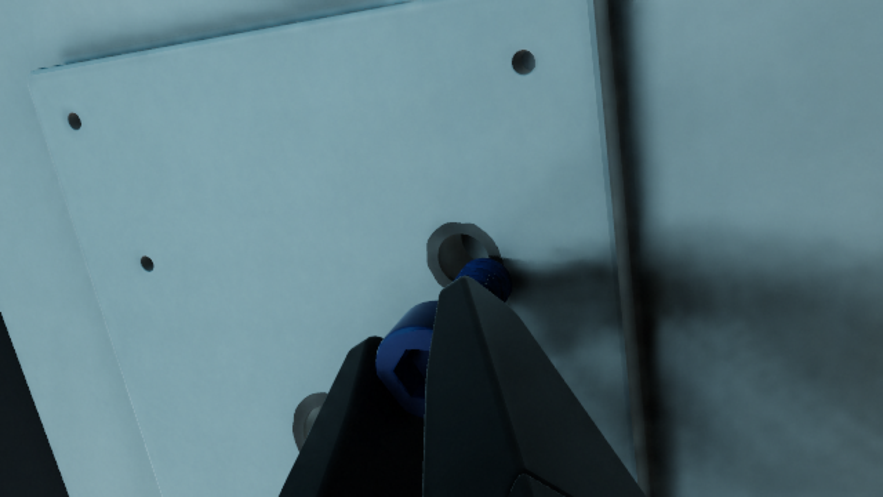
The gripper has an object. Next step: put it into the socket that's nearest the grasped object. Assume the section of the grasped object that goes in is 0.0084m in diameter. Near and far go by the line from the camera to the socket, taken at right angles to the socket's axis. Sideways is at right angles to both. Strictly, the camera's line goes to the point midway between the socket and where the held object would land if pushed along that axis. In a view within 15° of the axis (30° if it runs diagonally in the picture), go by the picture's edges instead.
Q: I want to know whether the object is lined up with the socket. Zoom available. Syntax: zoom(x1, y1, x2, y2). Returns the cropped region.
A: zoom(420, 220, 580, 380)
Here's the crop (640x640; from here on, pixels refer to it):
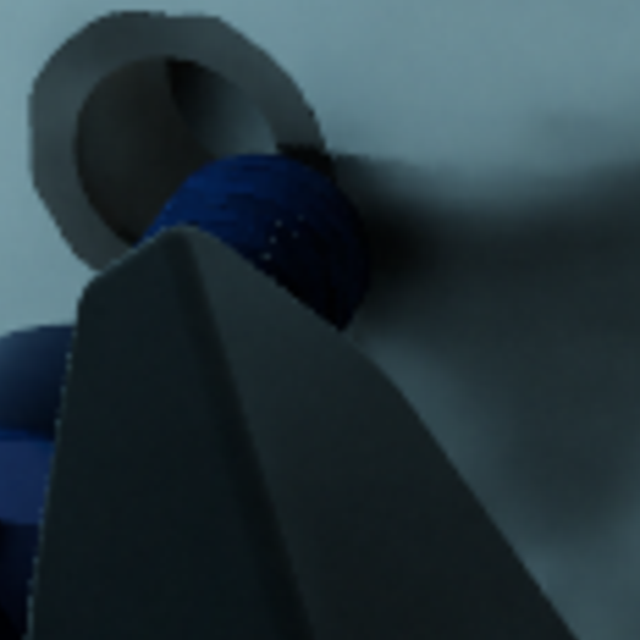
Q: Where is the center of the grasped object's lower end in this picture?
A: (268, 248)
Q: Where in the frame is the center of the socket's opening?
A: (176, 162)
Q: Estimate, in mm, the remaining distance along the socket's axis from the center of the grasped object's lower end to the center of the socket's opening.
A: 2.0 mm
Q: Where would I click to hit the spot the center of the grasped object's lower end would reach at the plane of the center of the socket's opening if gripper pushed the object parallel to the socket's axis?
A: (286, 229)
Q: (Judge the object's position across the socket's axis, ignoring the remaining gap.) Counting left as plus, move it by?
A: 4.9 mm
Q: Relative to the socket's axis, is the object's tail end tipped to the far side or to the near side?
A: near side
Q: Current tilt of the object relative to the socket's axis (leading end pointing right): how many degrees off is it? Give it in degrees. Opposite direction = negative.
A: -3
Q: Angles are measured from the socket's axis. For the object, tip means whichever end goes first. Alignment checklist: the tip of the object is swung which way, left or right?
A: left
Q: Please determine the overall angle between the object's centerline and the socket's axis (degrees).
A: 4 degrees
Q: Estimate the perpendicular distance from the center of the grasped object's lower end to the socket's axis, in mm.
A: 5.1 mm
